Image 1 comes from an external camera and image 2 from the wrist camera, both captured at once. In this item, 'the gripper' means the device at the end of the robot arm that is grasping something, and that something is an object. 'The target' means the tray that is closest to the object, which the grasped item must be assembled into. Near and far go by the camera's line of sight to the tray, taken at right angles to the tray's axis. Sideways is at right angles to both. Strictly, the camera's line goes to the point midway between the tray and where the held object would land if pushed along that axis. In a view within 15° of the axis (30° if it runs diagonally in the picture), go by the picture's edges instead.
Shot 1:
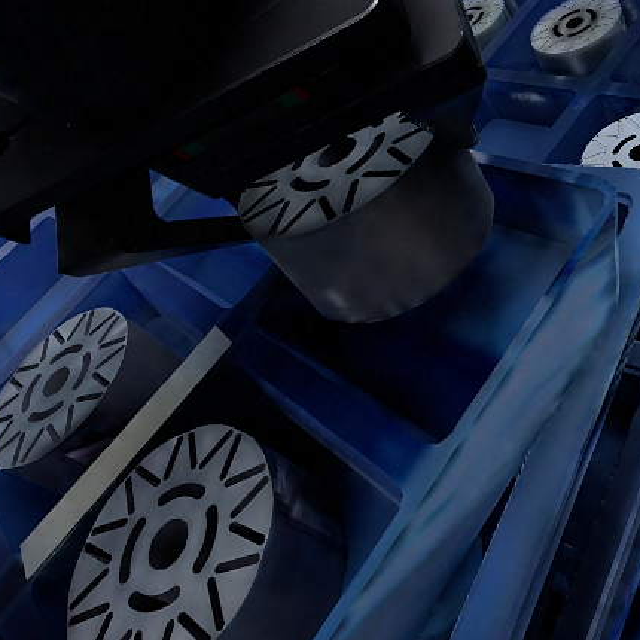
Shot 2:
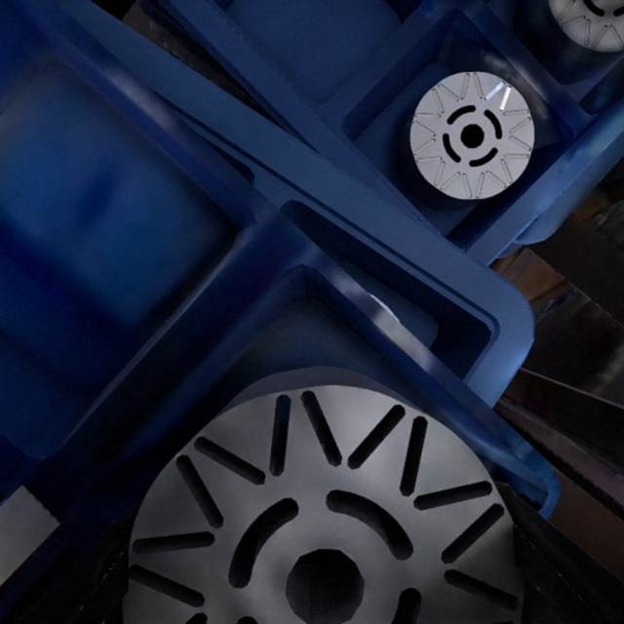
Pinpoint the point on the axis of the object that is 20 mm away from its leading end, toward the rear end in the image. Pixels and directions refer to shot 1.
(369, 198)
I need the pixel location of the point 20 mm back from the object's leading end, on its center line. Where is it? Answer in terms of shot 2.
(320, 533)
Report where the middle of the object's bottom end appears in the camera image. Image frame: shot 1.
(397, 239)
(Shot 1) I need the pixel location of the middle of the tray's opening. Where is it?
(413, 264)
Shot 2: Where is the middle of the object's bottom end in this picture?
(318, 499)
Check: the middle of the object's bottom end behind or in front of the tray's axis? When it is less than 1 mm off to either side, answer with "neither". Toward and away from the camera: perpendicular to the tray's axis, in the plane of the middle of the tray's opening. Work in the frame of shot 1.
Behind
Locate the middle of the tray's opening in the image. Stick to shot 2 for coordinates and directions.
(320, 495)
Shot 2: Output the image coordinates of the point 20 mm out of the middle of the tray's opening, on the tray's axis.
(323, 534)
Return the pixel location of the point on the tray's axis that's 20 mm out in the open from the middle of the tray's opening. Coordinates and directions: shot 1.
(386, 229)
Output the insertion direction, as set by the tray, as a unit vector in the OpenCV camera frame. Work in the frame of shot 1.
[0.43, 0.60, 0.67]
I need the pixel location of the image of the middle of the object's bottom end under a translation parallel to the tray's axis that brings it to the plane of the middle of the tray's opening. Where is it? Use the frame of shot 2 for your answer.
(316, 482)
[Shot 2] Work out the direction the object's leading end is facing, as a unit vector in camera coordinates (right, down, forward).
[-0.02, 0.04, 1.00]
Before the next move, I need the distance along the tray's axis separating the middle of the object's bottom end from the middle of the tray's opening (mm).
10.2
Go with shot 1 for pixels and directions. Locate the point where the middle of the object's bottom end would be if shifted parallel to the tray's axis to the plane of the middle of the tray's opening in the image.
(410, 256)
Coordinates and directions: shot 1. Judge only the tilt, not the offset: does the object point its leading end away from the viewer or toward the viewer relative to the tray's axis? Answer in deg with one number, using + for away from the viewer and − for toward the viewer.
-5.5
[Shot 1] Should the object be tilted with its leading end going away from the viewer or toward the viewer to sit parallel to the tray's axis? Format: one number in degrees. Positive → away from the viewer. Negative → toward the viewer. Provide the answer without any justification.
+5.5
